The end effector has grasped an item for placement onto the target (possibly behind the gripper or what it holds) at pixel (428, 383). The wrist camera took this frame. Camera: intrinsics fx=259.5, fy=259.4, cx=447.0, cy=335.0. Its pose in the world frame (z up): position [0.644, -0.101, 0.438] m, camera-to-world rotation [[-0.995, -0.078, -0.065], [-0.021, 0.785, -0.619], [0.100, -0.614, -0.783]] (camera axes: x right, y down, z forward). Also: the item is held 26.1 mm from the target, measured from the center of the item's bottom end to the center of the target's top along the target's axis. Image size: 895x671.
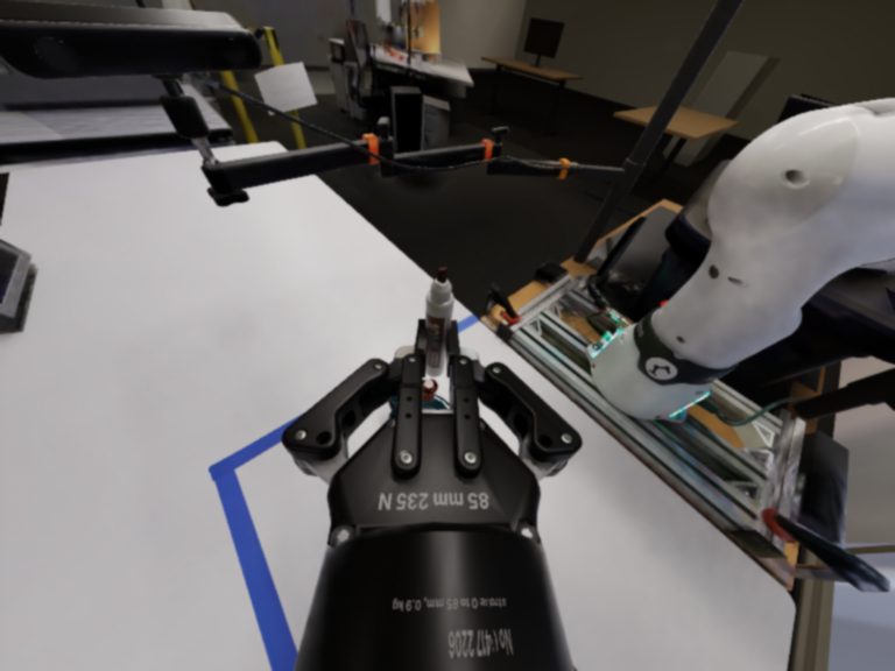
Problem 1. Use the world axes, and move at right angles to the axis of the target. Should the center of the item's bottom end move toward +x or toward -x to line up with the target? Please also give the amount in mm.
+x, 3.5 mm
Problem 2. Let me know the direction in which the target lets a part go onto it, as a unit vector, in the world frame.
[0.00, 0.00, -1.00]
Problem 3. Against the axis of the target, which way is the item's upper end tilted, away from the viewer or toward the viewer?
toward
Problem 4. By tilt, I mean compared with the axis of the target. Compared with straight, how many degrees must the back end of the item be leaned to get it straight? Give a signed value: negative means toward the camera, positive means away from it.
+3°
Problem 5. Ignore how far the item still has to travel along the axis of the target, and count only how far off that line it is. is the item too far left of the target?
no
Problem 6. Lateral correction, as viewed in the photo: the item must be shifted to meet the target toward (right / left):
Left
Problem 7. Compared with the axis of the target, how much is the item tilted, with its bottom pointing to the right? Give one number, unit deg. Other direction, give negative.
1
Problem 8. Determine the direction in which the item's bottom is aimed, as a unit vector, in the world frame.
[-0.02, -0.06, -1.00]
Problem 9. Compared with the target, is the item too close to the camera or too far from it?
Too far
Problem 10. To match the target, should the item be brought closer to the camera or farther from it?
Closer
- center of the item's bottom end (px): [434, 368]
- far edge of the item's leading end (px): [435, 359]
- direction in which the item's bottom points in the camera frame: [-0.08, 0.57, 0.82]
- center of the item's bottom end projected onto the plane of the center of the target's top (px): [432, 382]
